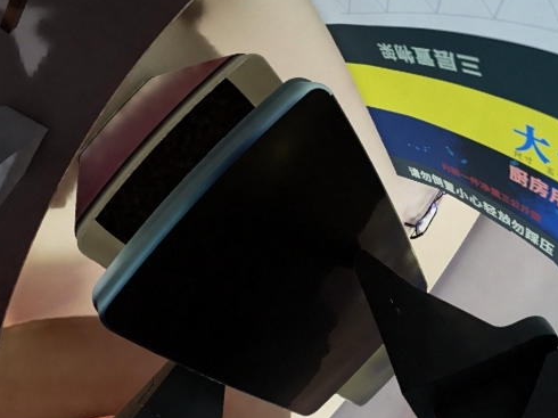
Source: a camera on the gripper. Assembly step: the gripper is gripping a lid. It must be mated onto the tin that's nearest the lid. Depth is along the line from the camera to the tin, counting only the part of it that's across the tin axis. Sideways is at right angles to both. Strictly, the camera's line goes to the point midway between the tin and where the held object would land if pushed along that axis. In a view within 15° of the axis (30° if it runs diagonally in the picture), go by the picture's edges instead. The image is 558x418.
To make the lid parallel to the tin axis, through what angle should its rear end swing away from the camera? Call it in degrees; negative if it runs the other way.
+1
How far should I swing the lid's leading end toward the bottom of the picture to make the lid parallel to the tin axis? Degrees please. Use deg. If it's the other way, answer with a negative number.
+1
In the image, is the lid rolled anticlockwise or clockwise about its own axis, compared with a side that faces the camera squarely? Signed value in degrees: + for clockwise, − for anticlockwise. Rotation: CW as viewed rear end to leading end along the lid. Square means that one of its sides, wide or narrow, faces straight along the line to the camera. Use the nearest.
+1
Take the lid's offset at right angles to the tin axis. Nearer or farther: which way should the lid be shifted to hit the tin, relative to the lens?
Nearer
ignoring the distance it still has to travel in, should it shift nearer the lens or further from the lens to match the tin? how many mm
nearer the lens, 10.9 mm
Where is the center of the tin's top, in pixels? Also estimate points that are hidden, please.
(268, 242)
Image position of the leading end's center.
(301, 287)
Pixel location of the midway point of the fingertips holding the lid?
(283, 293)
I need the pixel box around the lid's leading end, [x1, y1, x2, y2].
[80, 66, 418, 407]
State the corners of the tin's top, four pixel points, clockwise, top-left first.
(256, 44), (387, 245), (275, 368), (68, 246)
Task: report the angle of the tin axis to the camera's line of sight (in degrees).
38
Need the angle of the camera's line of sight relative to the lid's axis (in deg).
47
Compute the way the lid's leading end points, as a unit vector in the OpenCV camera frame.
[-0.47, -0.49, 0.74]
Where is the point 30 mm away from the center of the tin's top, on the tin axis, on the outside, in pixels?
(310, 277)
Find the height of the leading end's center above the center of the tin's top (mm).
19.7
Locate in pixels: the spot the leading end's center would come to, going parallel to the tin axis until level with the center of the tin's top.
(275, 264)
